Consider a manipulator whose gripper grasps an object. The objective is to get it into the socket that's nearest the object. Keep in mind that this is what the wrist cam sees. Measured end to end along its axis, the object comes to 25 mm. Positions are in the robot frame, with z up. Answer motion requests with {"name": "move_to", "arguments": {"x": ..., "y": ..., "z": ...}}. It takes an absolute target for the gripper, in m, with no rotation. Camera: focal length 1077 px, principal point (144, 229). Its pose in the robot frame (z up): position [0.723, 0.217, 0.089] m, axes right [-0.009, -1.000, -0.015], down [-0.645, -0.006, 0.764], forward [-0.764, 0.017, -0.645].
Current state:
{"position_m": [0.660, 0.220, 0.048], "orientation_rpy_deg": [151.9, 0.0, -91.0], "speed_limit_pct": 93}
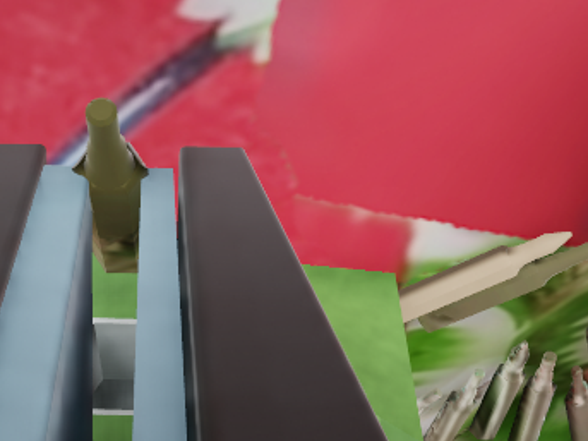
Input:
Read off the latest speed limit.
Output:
93%
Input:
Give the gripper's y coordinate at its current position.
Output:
0.220
